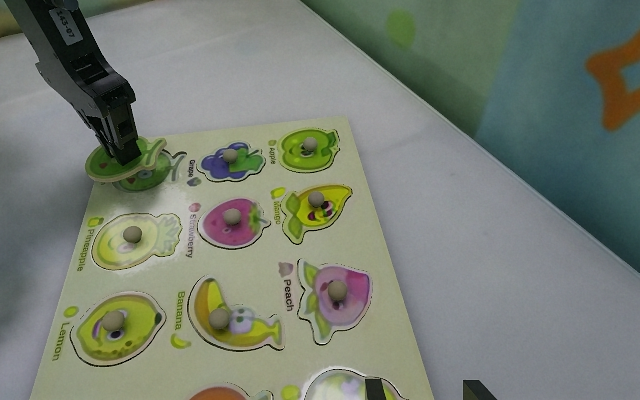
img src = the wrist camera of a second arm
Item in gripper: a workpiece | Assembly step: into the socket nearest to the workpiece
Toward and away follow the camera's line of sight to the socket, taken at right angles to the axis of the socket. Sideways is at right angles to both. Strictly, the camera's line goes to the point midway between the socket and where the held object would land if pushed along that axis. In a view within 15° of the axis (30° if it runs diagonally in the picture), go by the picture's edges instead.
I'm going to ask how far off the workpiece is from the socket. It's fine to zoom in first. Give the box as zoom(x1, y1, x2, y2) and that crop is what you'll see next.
zoom(70, 80, 250, 260)
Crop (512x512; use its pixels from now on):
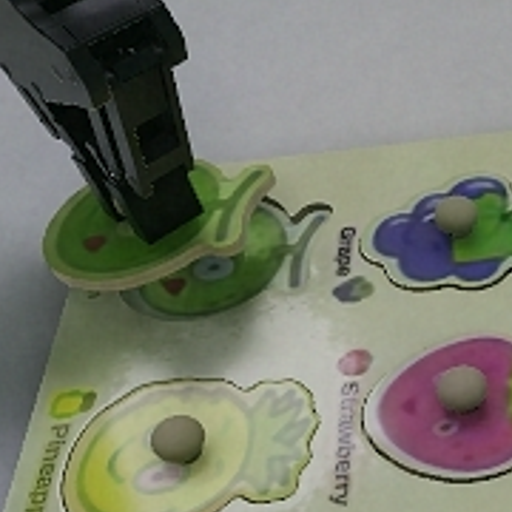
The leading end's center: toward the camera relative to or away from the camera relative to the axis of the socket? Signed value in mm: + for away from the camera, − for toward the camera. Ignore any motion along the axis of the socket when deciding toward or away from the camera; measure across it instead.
-2.7
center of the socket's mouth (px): (227, 248)
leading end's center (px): (166, 220)
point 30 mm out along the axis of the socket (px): (191, 173)
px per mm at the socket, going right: 3.5
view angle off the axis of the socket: 50.0°
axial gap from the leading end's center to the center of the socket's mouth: 19.9 mm
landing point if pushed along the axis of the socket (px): (192, 269)
